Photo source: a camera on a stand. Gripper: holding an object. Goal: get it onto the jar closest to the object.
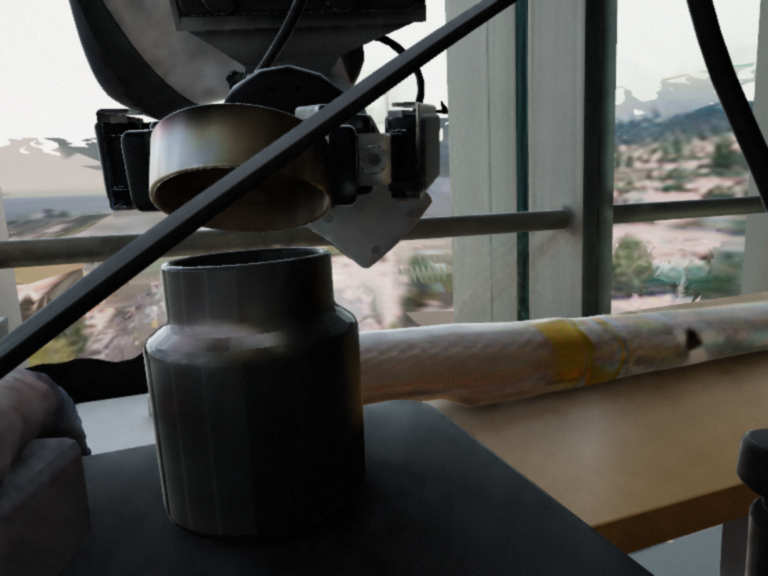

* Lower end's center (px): (245, 204)
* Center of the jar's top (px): (249, 255)
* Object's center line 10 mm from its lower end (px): (245, 171)
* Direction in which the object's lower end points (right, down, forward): [0.07, 0.97, -0.22]
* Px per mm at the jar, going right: 3.7
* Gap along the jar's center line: 13.9 mm
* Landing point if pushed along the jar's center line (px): (250, 254)

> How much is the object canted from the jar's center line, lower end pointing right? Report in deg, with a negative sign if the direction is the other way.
-4

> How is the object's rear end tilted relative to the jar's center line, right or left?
Right

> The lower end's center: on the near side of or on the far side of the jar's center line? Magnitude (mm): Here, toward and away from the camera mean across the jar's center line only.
Unclear from this view: somewhere between 2.0 mm to the near side and 11.0 mm to the far side. I'd look again from closer, or from another side.

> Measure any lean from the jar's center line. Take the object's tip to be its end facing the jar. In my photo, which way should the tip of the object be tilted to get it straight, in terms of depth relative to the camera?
Away from the camera

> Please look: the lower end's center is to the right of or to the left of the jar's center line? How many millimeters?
0.3 mm right
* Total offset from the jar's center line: 0.3 mm
